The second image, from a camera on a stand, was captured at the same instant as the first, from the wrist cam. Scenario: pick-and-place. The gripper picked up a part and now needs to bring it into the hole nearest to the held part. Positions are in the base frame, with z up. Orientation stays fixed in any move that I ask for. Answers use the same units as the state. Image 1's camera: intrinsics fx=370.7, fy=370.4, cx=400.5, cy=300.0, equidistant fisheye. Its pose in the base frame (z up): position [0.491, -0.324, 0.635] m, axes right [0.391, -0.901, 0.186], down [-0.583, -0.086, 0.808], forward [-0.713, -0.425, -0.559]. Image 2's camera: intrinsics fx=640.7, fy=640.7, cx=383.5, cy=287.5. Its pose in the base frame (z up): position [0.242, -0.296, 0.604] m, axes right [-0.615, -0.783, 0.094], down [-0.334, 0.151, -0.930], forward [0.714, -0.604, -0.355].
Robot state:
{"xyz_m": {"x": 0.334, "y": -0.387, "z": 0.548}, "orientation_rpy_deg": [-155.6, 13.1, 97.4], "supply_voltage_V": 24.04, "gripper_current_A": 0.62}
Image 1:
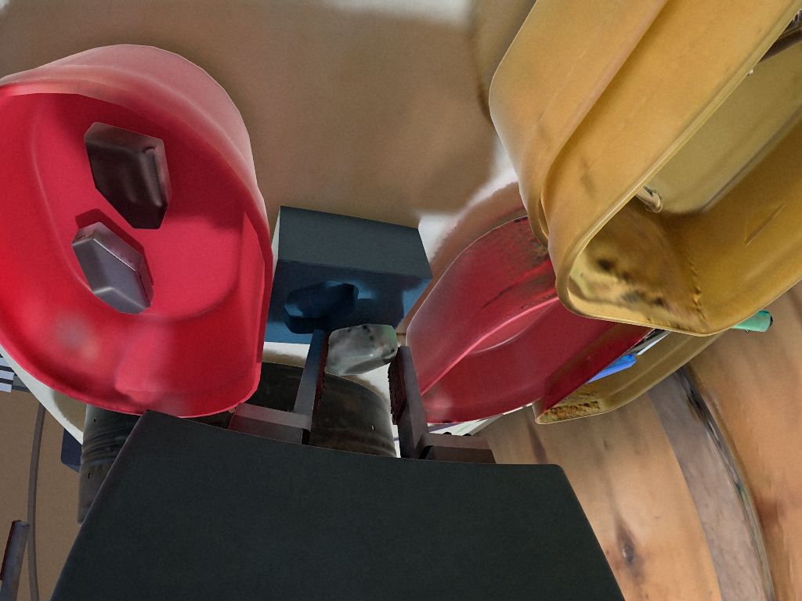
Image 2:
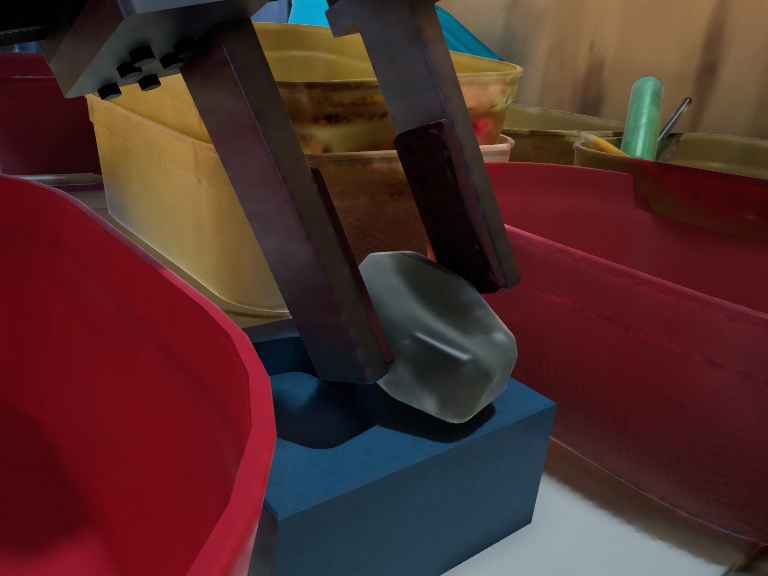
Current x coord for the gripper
0.334 m

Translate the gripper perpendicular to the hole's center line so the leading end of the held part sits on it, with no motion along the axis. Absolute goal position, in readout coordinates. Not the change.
{"x": 0.345, "y": -0.364, "z": 0.548}
